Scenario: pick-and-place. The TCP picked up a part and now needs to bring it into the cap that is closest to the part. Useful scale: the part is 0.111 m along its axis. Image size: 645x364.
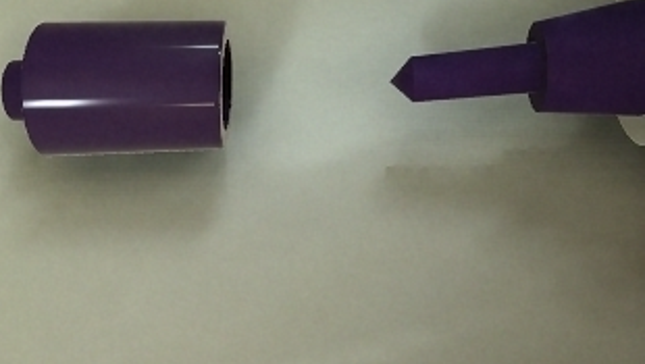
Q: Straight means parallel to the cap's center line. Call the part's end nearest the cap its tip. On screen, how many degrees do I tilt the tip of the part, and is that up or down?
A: 5°, up
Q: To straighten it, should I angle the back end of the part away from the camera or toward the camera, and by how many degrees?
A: Away from the camera, 4 degrees
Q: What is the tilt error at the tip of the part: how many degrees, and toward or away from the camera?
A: 4° away from the camera
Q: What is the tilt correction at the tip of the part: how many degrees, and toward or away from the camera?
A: 4° toward the camera
